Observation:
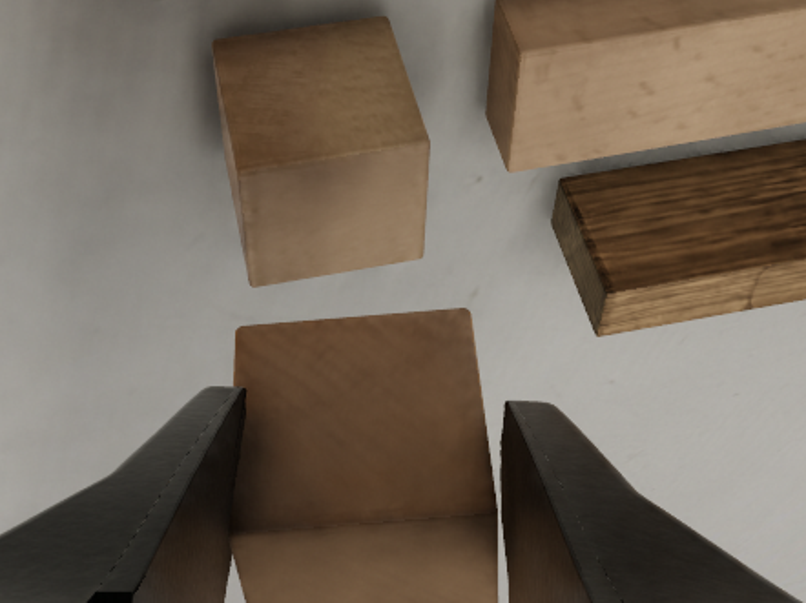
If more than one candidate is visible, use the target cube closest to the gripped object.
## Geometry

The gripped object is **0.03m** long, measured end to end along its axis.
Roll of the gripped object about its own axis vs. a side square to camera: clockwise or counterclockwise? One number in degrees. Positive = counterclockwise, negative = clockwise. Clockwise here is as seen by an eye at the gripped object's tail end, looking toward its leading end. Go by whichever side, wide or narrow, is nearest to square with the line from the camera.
3
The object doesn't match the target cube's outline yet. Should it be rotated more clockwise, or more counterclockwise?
It should be rotated more clockwise.
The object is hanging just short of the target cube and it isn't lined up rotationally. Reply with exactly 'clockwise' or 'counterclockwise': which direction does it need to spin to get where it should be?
clockwise
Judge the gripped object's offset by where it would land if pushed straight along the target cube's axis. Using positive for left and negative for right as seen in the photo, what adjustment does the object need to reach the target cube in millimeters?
-3 mm
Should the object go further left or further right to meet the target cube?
right
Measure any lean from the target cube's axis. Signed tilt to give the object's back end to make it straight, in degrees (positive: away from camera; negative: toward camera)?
+7°
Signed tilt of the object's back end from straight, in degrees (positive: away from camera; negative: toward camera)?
-7°
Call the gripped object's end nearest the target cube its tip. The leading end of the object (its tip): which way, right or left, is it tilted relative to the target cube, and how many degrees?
Right, 9°
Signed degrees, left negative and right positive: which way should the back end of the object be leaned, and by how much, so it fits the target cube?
+9°
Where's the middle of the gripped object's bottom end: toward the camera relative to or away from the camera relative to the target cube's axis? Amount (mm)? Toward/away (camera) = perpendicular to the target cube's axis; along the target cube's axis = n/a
toward, 12 mm
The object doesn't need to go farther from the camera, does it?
Yes, it does.
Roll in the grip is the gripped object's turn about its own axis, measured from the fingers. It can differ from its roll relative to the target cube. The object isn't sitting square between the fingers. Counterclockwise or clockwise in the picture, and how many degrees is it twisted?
Counterclockwise, 5°
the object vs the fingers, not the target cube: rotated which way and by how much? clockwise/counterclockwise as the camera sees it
counterclockwise, 5°
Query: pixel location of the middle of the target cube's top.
(337, 219)
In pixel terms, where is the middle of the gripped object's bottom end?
(361, 386)
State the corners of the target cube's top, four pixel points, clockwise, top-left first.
(236, 172), (433, 141), (425, 261), (249, 291)
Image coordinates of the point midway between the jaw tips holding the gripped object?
(368, 418)
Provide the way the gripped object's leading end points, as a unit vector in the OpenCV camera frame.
[-0.05, -0.67, 0.74]
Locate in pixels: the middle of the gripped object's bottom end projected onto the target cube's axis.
(389, 424)
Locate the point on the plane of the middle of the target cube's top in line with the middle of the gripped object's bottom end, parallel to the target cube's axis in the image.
(309, 177)
